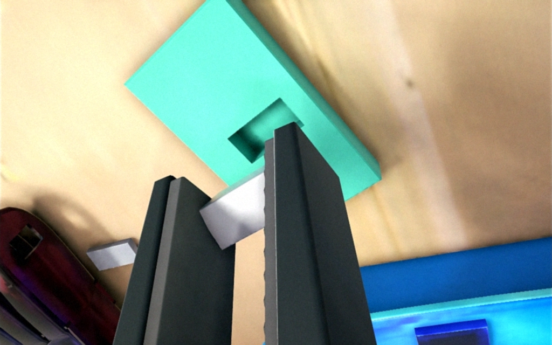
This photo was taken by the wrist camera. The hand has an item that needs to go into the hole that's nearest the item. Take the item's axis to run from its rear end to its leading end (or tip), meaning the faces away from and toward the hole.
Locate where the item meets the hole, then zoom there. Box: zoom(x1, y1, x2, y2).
zoom(160, 70, 400, 310)
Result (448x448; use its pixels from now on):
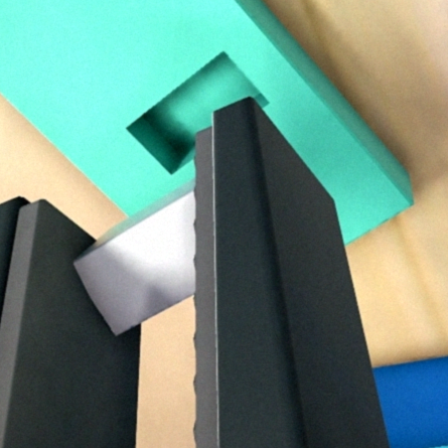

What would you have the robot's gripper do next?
Swing the item's rear end 13° to the right and 10° further from the camera, pivoting on its leading end. Roll it 4° anticlockwise, as seen from its rear end. Shift the item 3.6 mm to the left and 1.4 mm further from the camera. Then push it straight in.

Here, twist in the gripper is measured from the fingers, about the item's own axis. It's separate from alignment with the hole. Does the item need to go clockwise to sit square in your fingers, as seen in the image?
Yes

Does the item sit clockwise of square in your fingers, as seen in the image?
No
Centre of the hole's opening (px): (196, 115)
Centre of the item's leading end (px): (192, 226)
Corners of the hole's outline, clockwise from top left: (125, 128), (223, 50), (269, 102), (171, 175)
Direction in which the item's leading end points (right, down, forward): [0.29, -0.30, 0.91]
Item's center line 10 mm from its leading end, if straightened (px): (179, 276)
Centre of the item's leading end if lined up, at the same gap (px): (160, 227)
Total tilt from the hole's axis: 16°
